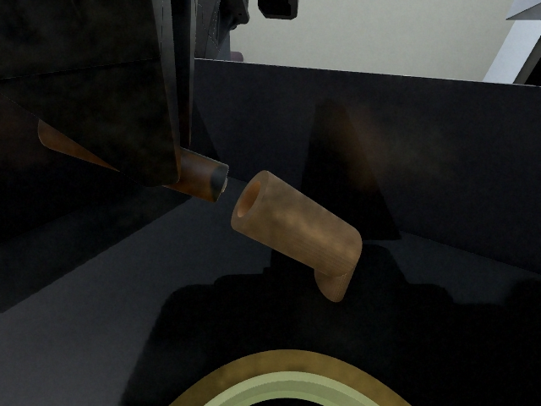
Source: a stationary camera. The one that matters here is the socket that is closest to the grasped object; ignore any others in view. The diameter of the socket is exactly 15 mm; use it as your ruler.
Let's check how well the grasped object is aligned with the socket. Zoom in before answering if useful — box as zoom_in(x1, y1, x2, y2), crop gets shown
zoom_in(160, 110, 280, 230)
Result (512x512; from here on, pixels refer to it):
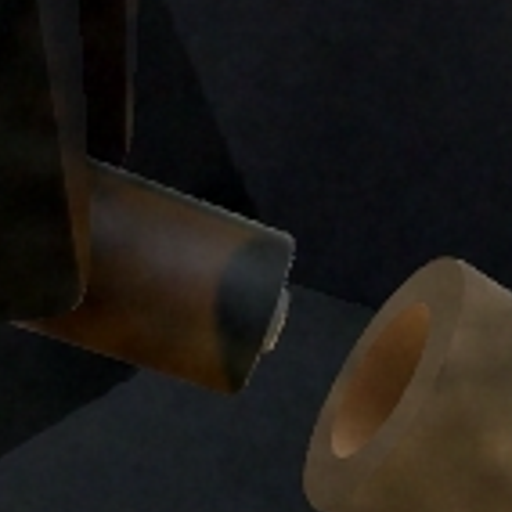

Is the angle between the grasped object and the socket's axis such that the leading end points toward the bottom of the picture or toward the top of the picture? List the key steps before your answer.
Leading end at (280, 323)
10 mm back along its center line: (160, 279)
If it were straight, that would be at (169, 260)
The difference has a component of 22.0 px toward the bottom of the picture
At about 12.64 px/mm, that's 22.0 / 12.64 = 1.7 mm
Its back end leans asin(1.7 / 10) = 10° that way, so its leading end points toward the top of the picture
=> up

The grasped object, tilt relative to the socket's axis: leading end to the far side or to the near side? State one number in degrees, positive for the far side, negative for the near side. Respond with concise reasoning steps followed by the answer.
If it were straight, the grasped object would be seen about 79° from end-on
It's seen about 85° from end-on
Its back end leans 85 - 79 = 6° to the far side, so its leading end points to the near side
=> -6
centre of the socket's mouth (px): (379, 378)
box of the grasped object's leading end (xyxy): [252, 245, 310, 401]
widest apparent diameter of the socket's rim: 174 px
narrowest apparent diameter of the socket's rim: 53 px
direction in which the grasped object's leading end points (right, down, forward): [0.90, 0.32, 0.30]
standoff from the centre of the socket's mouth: 9.7 mm
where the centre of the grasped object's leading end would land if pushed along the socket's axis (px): (377, 378)
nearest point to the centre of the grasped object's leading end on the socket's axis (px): (281, 323)
